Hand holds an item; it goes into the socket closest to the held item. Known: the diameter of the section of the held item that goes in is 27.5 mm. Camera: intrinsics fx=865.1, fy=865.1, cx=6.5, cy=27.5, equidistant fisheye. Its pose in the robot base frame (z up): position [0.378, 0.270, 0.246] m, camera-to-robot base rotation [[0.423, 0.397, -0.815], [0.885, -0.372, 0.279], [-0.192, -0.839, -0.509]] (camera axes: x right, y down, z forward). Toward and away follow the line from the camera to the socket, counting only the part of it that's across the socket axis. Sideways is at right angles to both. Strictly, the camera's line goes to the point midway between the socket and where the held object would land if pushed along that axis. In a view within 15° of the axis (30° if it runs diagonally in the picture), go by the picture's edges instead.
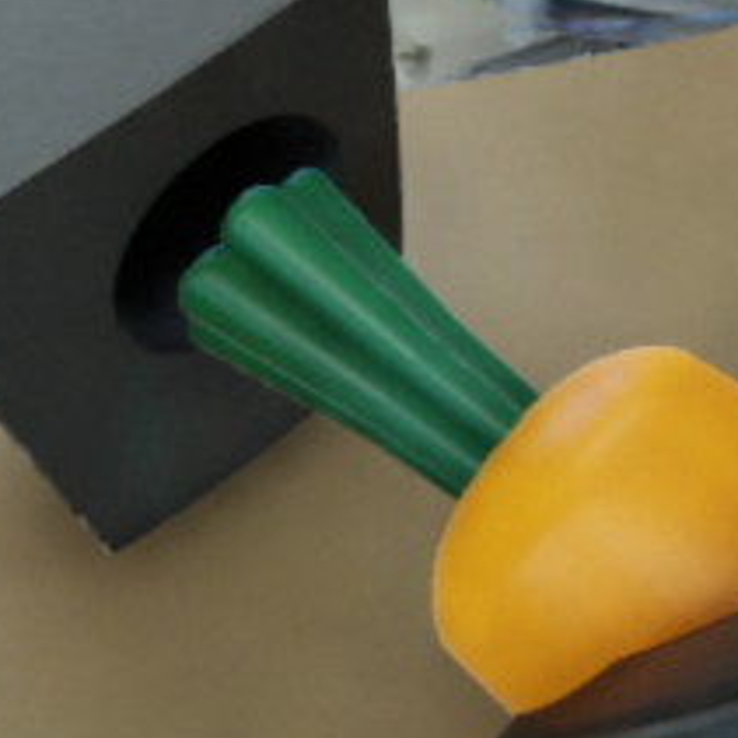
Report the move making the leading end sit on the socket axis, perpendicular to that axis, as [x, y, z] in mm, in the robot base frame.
[0.0, 1.6, -2.9]
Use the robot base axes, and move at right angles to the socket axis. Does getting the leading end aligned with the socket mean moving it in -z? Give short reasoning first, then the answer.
Move down in the image ≈ 0.0 mm, along [0.00, -0.88, -0.48]
Move away from the camera ≈ 3.4 mm, along [0.00, 0.48, -0.88]
z: 0.0 × -0.48 + 3.4 × -0.88 = -3.0 mm
So: Yes
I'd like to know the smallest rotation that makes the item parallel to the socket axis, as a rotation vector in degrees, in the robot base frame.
[0, -4, -7]
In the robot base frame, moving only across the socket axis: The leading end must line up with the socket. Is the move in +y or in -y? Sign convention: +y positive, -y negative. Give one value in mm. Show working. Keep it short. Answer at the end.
Move down in the image ≈ 0.0 mm, along [0.00, -0.88, -0.48]
Move away from the camera ≈ 3.4 mm, along [0.00, 0.48, -0.88]
y: 0.0 × -0.88 + 3.4 × 0.48 = 1.6 mm
So: 1.6
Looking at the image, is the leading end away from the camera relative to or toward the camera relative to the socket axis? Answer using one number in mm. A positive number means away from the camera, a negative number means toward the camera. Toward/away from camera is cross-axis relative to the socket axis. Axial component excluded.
-3.4
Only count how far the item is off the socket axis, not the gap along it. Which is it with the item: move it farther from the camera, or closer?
Move it farther from the camera, 3.4 mm.
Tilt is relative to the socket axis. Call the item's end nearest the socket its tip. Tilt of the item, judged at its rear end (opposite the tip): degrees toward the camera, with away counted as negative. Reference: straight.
-6°
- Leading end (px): (244, 248)
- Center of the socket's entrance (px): (238, 243)
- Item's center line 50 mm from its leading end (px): (667, 579)
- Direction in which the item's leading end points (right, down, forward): [-0.53, -0.40, 0.74]
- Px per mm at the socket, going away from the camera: 5.3
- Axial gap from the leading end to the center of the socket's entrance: 3.2 mm
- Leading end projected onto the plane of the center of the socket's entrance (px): (225, 230)
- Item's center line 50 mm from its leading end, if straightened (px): (641, 619)
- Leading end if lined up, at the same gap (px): (258, 261)
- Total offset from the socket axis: 3.4 mm
